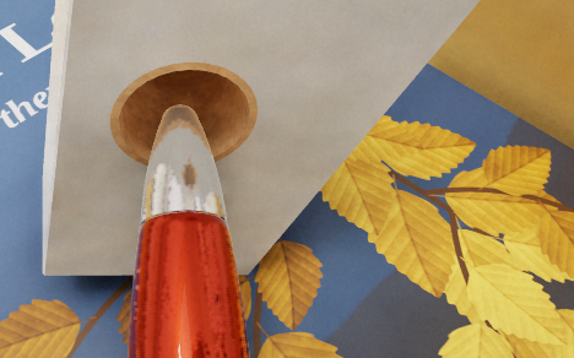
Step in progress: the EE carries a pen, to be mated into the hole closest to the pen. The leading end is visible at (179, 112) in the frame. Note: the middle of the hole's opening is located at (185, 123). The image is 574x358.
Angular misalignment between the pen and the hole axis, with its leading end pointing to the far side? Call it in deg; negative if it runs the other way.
-11
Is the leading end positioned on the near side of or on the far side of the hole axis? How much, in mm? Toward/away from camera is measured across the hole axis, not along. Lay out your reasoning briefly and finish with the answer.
Leading end at (179, 112), hole at (185, 123)
Gap along the axis ≈ 0.6 mm
Pushed straight in, it lands at (179, 108)
Its miss has a component of 15.2 px to the near side
Scale that way ≈ 5.71 px/mm
Offset = 15.2 / 5.71 = 2.7 mm
=> near side, 2.7 mm
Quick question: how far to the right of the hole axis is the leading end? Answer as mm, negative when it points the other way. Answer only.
-0.4
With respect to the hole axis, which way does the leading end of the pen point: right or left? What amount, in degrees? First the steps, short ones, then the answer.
Leading end at (179, 112)
20 mm back along its center line: (185, 269)
If it were straight, that would be at (206, 253)
The difference has a component of 23.7 px left
At about 9.35 px/mm, that's 23.7 / 9.35 = 2.5 mm
Its tail end leans asin(2.5 / 20) = 7° that way, so its leading end points right
=> right, 7°
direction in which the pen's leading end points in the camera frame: [-0.06, -0.95, 0.30]
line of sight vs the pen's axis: 57°
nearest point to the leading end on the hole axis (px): (186, 126)
